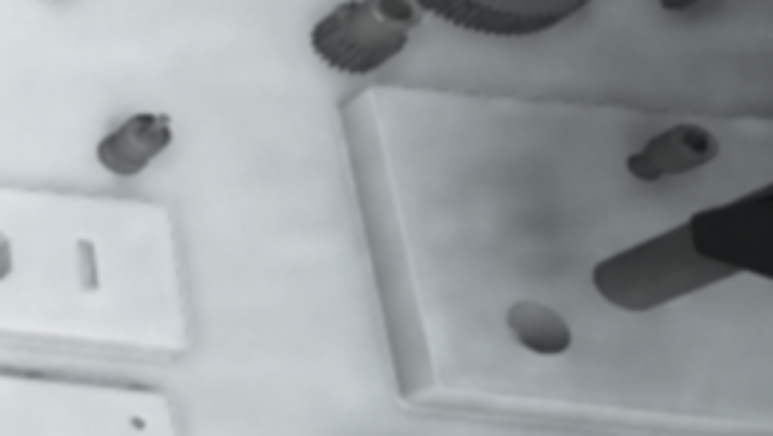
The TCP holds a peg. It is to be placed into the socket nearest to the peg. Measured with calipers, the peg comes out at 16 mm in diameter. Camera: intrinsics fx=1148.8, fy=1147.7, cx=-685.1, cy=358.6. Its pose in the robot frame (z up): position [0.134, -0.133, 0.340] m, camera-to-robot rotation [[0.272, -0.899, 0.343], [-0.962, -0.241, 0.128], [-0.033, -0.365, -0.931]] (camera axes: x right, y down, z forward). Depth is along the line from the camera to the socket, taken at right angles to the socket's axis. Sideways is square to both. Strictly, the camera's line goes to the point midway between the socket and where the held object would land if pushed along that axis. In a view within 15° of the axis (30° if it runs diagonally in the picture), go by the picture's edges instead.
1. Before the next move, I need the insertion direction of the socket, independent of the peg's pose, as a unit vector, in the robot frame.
[0.00, 0.00, -1.00]

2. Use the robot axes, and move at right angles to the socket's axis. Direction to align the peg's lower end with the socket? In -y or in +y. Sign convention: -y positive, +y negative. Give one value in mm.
-0.3
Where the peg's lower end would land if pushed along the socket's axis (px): (539, 320)
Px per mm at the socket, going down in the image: 3.9
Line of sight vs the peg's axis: 53°

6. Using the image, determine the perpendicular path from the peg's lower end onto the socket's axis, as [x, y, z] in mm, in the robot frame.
[-2.3, 0.3, 0.0]
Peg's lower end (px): (623, 285)
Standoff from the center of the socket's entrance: 23.9 mm
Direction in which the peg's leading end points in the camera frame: [0.02, 0.39, 0.92]
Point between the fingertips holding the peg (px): (726, 227)
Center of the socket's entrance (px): (539, 327)
